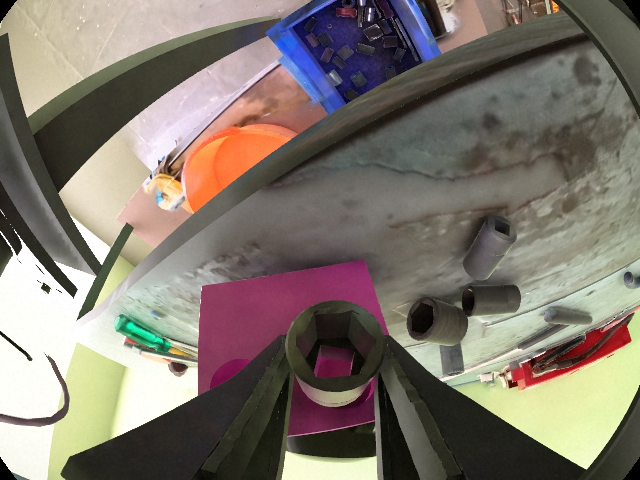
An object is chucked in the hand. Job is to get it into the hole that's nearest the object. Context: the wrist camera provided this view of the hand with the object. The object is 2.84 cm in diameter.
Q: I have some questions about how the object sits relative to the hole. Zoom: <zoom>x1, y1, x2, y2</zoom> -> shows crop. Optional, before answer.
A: <zoom>240, 290, 400, 450</zoom>
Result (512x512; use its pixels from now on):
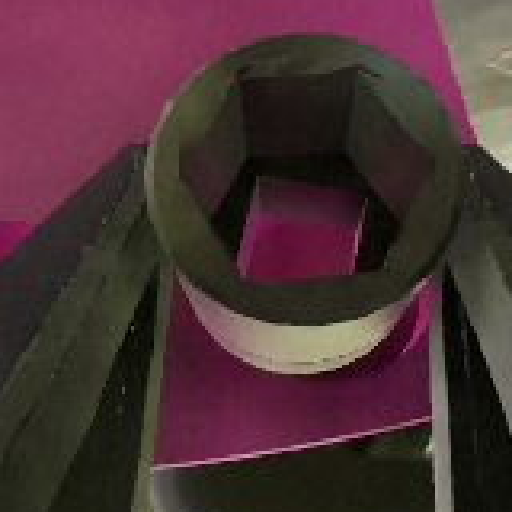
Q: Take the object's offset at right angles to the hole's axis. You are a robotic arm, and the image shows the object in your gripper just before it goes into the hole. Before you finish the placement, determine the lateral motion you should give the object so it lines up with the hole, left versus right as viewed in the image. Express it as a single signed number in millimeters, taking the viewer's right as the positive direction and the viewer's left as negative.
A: +4.3 mm
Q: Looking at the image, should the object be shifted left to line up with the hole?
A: No
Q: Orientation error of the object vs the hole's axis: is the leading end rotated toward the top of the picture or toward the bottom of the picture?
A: Down
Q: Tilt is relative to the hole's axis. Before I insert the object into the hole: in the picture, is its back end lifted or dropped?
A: Lifted
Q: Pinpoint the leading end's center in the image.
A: (299,267)
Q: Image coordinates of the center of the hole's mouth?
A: (329,274)
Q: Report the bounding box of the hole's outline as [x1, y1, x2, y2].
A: [217, 172, 440, 381]
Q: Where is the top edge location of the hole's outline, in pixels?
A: (326,172)
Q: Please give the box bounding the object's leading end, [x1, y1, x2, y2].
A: [186, 165, 410, 375]
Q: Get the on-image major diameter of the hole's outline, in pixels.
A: 223
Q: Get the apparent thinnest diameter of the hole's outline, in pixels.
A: 208
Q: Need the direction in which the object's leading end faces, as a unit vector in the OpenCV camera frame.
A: [0.03, 0.67, 0.74]
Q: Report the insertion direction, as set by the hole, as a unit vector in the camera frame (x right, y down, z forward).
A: [0.05, 0.65, 0.76]
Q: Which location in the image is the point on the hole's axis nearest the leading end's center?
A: (332,255)
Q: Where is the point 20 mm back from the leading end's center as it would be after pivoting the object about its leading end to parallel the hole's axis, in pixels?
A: (298,229)
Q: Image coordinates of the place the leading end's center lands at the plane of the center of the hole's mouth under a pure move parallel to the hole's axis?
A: (299,284)
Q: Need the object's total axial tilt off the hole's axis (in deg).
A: 2
